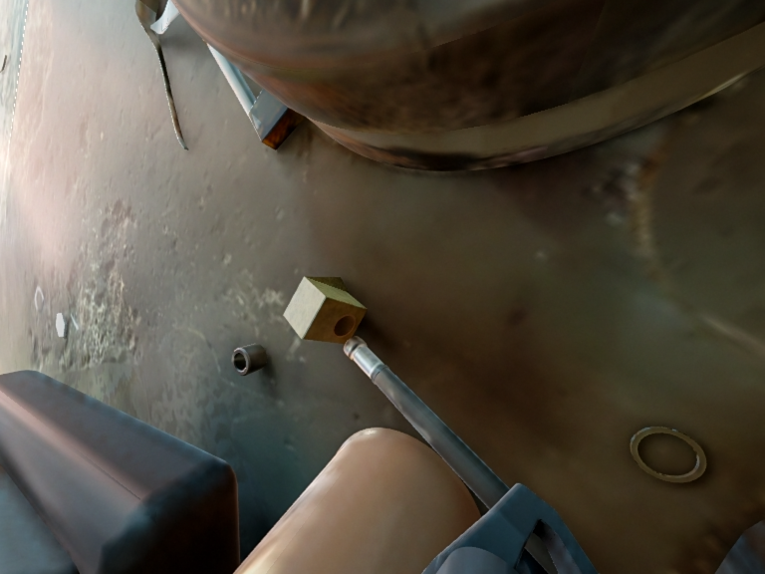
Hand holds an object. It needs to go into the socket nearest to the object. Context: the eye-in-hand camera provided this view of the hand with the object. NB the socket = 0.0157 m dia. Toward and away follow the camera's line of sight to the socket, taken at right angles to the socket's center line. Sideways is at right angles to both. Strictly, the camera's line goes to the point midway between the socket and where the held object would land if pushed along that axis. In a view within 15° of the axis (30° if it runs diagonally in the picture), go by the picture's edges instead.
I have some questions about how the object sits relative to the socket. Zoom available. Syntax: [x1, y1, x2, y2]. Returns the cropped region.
[310, 290, 420, 400]
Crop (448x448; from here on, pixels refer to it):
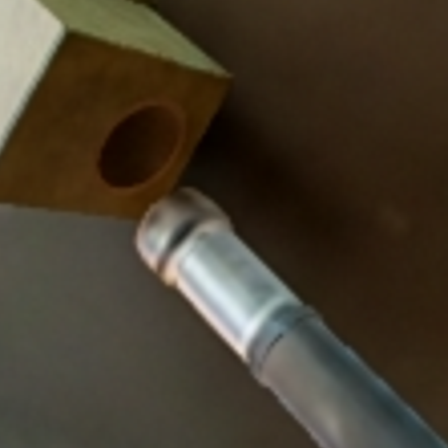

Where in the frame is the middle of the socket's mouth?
(140, 147)

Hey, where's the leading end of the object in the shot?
(167, 218)

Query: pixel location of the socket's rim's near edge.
(118, 123)

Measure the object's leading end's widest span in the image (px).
84

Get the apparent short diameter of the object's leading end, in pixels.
48

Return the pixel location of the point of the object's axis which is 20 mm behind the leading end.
(242, 298)

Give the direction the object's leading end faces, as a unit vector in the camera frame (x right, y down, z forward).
[-0.64, -0.44, 0.63]

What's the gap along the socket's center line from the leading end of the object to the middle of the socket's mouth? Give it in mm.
10 mm

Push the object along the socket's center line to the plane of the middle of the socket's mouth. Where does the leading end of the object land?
(134, 184)

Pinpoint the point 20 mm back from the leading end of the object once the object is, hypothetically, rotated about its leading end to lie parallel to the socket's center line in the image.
(242, 297)

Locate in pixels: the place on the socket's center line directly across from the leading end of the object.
(174, 180)

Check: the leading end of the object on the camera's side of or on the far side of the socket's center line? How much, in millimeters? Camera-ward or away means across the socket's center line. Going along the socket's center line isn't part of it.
6 mm to the far side

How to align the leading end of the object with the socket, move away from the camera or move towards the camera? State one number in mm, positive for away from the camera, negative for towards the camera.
-6
